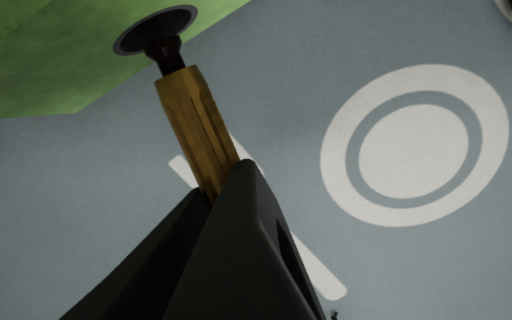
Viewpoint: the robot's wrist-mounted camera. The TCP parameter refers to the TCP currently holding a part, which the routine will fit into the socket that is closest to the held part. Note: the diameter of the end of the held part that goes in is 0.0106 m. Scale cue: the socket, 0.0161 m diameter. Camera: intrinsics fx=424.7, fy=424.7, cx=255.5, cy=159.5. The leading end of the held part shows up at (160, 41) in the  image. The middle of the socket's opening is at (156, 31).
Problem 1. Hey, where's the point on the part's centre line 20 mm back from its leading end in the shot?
(200, 130)
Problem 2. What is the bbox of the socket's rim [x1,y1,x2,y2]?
[119, 9, 191, 52]
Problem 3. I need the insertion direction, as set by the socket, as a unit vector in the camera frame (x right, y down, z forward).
[-0.47, -0.88, -0.03]
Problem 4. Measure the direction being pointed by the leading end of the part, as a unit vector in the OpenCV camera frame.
[-0.39, -0.90, -0.19]
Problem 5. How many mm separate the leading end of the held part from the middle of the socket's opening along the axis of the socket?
2.2 mm
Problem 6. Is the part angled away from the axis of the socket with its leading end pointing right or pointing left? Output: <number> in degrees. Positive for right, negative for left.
+4
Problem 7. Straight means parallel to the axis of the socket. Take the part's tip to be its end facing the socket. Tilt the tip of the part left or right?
Left
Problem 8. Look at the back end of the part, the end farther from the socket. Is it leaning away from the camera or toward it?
Away
